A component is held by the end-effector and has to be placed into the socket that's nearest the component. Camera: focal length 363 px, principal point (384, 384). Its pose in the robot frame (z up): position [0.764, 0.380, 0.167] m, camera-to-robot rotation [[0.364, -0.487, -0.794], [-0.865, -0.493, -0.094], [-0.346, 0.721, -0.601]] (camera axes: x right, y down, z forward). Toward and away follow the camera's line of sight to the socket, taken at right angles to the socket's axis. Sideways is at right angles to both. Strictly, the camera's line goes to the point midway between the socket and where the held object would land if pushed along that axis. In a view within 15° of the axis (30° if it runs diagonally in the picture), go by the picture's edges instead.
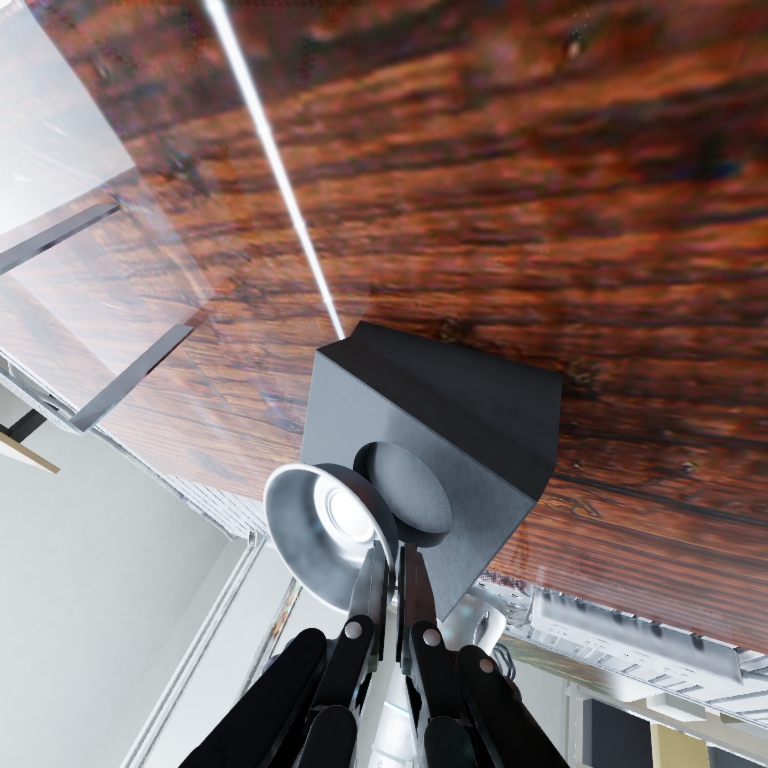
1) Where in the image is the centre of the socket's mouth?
(397, 495)
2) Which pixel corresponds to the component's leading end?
(350, 514)
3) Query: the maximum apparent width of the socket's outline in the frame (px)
124
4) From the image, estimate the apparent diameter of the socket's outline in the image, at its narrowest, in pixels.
74
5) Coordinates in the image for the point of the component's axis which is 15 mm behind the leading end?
(330, 533)
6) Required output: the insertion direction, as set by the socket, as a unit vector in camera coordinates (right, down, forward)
[0.61, -0.35, 0.72]
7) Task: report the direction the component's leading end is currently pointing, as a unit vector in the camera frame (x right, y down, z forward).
[0.54, -0.28, 0.79]
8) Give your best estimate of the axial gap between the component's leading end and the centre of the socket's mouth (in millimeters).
35.4
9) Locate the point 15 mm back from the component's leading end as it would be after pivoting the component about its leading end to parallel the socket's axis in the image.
(329, 534)
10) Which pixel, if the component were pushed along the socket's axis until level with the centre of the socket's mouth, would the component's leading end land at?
(393, 476)
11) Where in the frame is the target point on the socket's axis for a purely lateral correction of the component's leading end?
(356, 535)
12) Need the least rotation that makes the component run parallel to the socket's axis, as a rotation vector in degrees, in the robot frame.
[0, -6, 3]
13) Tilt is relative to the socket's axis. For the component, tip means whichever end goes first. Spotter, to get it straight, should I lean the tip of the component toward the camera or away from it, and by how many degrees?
Toward the camera, 7°
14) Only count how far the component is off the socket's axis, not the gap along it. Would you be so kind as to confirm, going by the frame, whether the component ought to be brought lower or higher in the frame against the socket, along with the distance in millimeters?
Lower, 9.2 mm
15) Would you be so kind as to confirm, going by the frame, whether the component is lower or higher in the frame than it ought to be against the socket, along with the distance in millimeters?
Higher, 9.2 mm
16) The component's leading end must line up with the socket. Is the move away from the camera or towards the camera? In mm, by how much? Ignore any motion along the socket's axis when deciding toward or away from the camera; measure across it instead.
8.2 mm away
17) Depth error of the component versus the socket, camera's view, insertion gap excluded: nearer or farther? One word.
nearer
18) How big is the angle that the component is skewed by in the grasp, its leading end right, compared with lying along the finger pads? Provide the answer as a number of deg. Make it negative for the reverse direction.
29
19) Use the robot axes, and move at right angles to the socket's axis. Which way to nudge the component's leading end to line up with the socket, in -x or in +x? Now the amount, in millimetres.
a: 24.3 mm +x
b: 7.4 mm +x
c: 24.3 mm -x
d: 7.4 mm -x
d
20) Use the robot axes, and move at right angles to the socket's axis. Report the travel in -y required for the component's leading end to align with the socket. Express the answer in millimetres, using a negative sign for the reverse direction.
8.3
